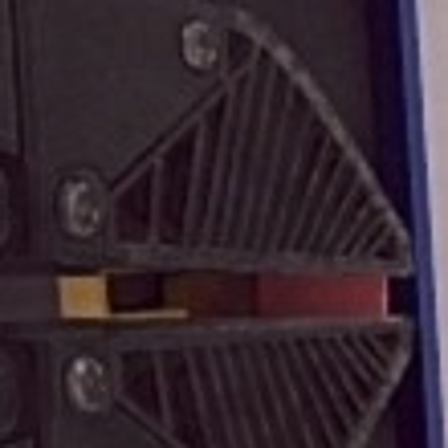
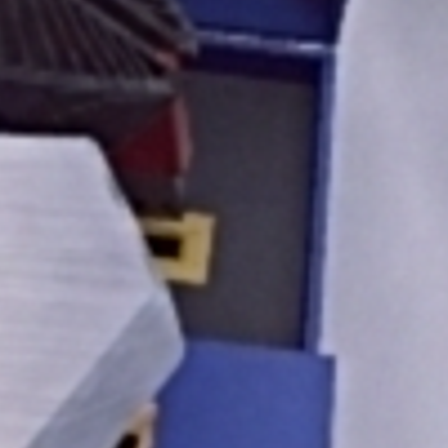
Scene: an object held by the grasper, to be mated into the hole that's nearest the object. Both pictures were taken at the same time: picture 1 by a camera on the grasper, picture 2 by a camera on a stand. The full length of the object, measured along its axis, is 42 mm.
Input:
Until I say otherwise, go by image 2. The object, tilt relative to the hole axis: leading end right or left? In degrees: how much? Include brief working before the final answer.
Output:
Leading end at (159, 212)
20 mm back along its center line: (145, 148)
If it were straight, that would be at (156, 154)
The difference has a component of 10.4 px left
At about 5.29 px/mm, that's 10.4 / 5.29 = 2.0 mm
Its tail end leans asin(2.0 / 20) = 6° that way, so its leading end points right
=> 6 degrees right
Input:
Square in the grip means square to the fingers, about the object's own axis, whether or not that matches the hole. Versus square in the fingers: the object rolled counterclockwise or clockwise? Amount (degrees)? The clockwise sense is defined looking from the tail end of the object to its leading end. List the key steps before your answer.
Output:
Across its leading end, its midline runs from (133, 208) to (185, 215)
Square in the fingers, that would run from (132, 209) to (185, 215)
So it's rolled about 1° clockwise
=> 1 degree clockwise
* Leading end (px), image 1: (207, 293)
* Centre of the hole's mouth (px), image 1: (157, 291)
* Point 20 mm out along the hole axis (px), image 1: (220, 300)
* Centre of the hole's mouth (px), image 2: (152, 242)
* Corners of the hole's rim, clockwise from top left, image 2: (123, 224), (187, 231), (182, 260), (117, 253)
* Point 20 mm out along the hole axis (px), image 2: (149, 191)
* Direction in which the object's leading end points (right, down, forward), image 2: [0.04, 0.48, 0.87]
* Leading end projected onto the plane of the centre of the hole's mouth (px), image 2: (160, 242)
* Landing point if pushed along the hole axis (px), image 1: (169, 289)
